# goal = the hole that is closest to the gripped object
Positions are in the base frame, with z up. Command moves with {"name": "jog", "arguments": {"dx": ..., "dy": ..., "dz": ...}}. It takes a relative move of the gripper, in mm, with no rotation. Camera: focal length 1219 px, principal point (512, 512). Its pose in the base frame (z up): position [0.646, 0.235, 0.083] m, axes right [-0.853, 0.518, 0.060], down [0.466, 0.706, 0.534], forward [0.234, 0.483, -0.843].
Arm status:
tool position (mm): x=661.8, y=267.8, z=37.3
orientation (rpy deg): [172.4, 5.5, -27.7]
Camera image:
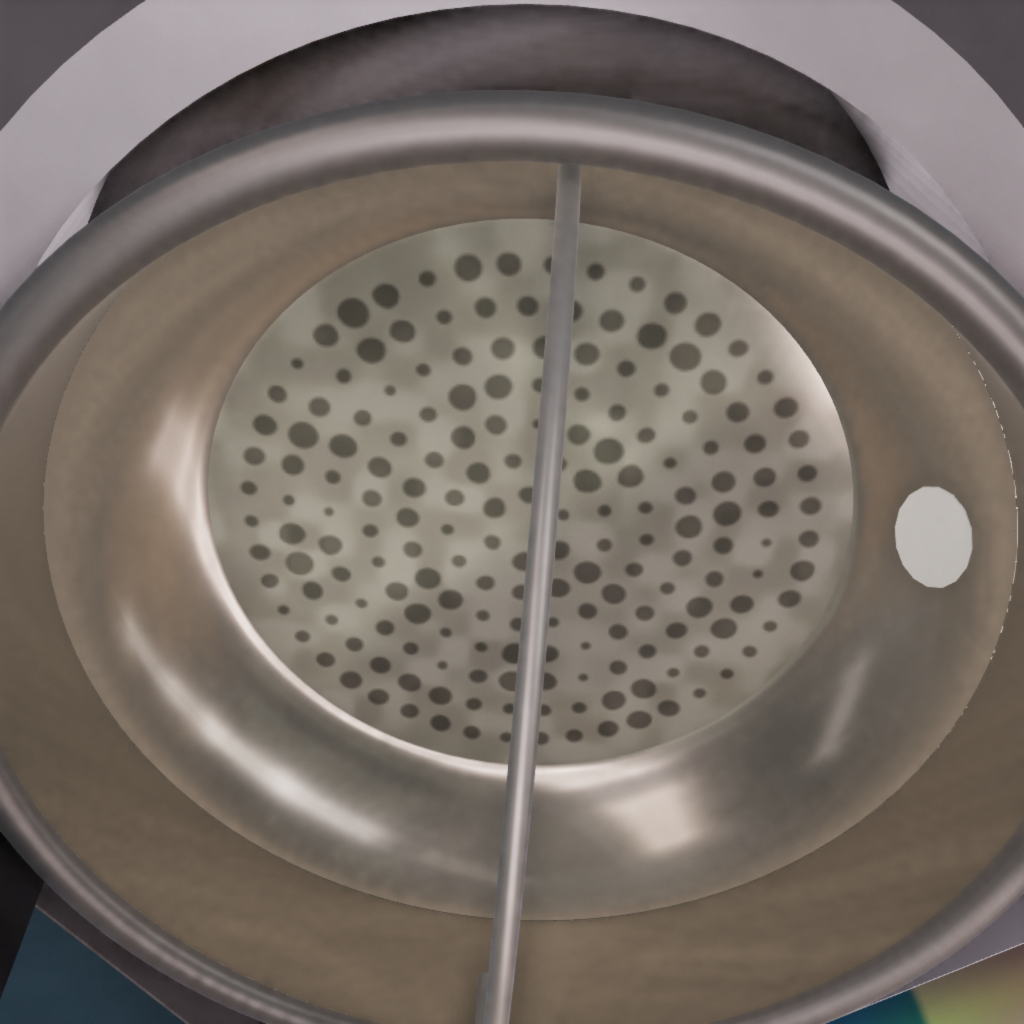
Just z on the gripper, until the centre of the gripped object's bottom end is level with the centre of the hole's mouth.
{"name": "jog", "arguments": {"dx": 0.0, "dy": 0.0, "dz": -2.3}}
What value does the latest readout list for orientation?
[172.4, 5.5, -27.7]
